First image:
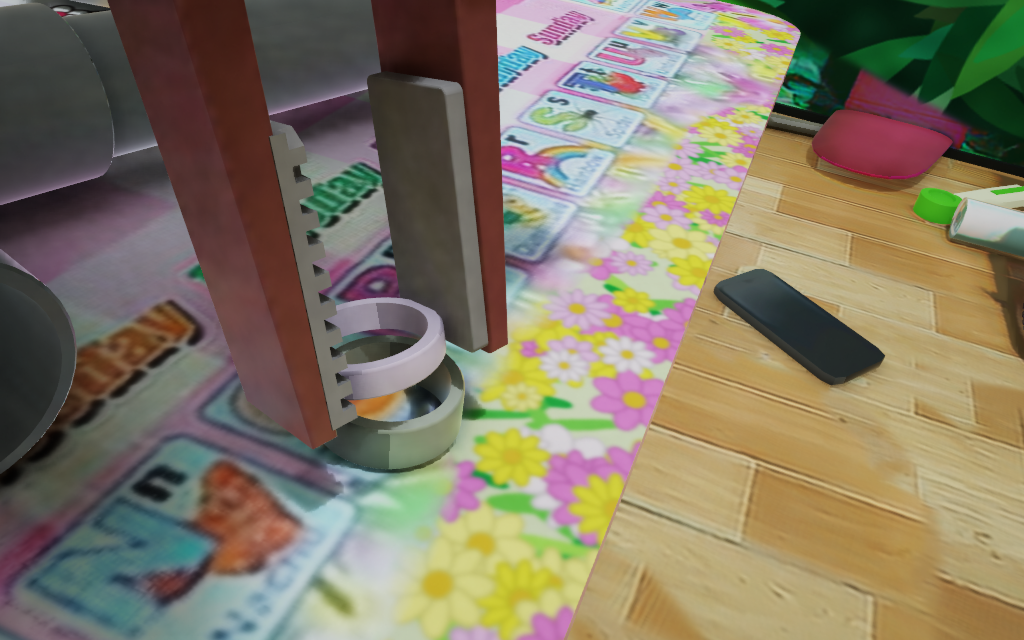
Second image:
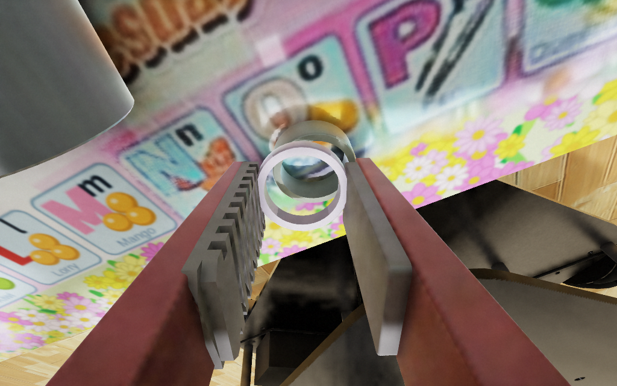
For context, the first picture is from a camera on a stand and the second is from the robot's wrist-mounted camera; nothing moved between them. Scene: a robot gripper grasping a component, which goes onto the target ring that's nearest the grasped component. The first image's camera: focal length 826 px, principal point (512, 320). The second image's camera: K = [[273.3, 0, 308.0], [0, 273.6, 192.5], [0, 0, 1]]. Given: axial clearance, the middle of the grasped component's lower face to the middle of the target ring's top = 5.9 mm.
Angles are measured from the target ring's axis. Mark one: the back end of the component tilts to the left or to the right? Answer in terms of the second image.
left
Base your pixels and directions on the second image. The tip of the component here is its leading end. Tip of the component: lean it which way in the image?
Left
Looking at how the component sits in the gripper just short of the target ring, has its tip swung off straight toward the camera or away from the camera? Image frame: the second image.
Its tip has swung 14° away from the camera.
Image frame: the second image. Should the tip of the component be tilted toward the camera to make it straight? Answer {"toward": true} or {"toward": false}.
{"toward": true}
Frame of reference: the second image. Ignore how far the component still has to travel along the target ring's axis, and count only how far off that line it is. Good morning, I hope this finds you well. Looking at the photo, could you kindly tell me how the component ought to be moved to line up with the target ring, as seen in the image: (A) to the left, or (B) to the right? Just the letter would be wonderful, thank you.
B
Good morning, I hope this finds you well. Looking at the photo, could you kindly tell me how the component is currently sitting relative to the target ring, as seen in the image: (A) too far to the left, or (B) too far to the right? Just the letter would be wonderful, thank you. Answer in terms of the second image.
A
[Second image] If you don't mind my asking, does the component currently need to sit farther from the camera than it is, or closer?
farther
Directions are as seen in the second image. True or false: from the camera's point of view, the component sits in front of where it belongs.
True
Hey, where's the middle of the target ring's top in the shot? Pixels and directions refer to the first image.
(390, 379)
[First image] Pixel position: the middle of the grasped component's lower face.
(369, 358)
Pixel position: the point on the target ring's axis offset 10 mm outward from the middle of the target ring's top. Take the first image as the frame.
(392, 330)
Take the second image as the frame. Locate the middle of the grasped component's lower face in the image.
(302, 184)
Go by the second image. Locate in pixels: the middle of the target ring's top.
(315, 171)
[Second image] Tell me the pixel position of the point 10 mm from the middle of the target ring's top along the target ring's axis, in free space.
(318, 194)
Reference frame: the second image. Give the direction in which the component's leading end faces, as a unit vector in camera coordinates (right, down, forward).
[-0.02, -0.43, 0.90]
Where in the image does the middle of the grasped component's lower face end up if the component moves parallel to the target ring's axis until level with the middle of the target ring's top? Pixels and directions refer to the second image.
(301, 171)
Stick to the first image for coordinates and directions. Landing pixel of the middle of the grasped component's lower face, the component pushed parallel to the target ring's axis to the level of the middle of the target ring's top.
(368, 387)
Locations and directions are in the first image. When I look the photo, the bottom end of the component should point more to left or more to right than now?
left
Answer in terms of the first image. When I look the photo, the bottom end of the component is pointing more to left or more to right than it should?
right
